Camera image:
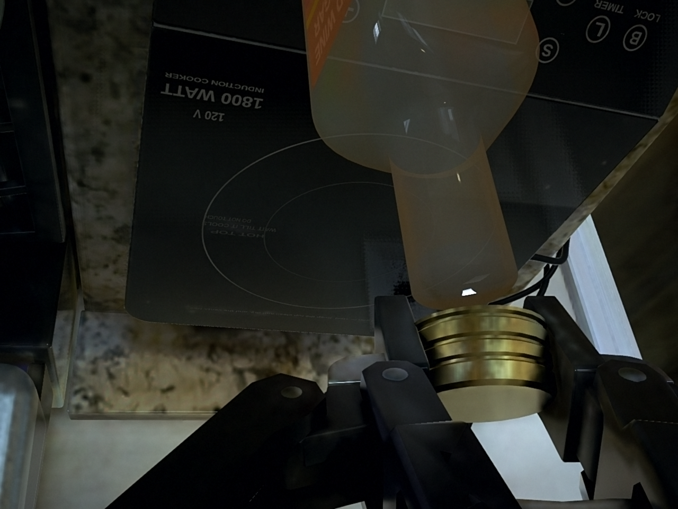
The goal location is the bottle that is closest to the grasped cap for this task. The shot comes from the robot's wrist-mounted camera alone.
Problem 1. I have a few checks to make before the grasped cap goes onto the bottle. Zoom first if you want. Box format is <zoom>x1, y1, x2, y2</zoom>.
<zoom>360, 200, 620, 460</zoom>
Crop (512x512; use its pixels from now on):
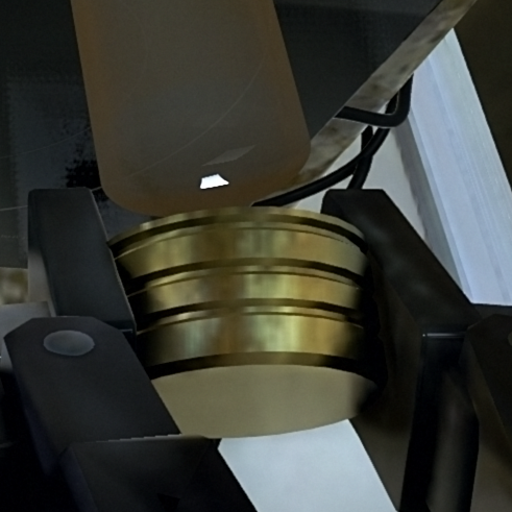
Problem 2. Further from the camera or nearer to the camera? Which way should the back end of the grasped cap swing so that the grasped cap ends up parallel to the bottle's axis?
Nearer
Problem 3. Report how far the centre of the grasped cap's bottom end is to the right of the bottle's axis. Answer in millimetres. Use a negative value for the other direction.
0
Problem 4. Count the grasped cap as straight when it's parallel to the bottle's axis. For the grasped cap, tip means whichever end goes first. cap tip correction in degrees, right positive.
-6
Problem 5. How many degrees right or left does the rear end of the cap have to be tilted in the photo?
6° right.
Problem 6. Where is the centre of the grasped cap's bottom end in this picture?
[226, 259]
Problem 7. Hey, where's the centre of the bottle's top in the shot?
[204, 165]
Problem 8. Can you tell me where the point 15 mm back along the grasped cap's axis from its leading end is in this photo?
[240, 390]
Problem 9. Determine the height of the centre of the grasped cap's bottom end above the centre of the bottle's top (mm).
12 mm
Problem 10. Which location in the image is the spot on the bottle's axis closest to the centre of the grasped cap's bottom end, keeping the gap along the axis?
[224, 258]
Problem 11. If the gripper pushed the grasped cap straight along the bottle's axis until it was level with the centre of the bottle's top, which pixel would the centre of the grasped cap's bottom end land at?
[206, 167]
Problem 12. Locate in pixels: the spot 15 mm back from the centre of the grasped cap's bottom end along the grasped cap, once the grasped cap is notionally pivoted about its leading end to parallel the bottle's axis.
[253, 384]
